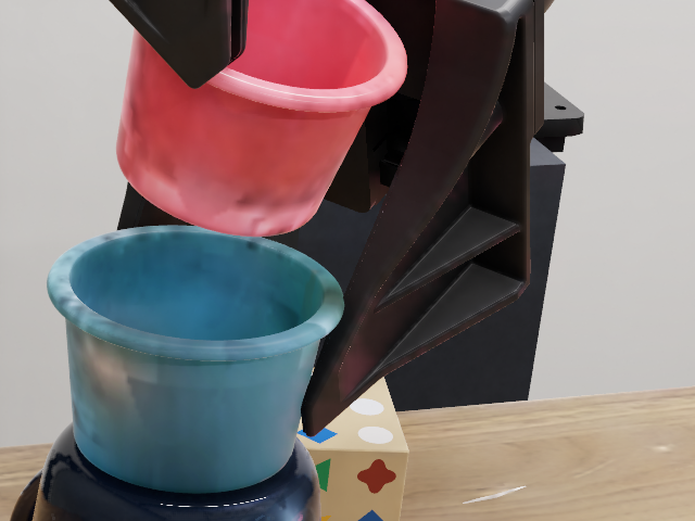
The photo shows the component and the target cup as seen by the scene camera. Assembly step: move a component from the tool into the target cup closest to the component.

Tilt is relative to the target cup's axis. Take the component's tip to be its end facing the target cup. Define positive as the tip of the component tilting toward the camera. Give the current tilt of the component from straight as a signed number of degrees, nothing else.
-10
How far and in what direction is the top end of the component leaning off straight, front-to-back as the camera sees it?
10° toward the camera
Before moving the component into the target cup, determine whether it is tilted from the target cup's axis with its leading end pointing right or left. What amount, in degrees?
11° left
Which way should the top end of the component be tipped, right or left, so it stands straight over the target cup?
It should be tipped left.
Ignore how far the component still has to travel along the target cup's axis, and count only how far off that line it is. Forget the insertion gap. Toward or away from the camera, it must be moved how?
Toward the camera
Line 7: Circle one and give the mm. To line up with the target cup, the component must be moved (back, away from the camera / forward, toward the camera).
Forward, toward the camera, 1.1 mm
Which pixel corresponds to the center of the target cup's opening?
(196, 282)
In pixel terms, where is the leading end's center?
(217, 175)
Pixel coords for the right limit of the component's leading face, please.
(318, 202)
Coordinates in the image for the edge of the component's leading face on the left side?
(114, 148)
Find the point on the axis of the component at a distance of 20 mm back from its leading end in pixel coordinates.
(239, 109)
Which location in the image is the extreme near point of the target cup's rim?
(191, 339)
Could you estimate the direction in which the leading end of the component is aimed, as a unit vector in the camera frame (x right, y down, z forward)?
[-0.30, 0.79, 0.53]
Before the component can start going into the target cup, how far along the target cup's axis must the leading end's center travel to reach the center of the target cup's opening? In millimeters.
29.4 mm
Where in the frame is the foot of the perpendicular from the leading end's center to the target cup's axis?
(206, 176)
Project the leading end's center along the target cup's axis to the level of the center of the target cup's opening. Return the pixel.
(207, 282)
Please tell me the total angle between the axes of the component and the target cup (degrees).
15
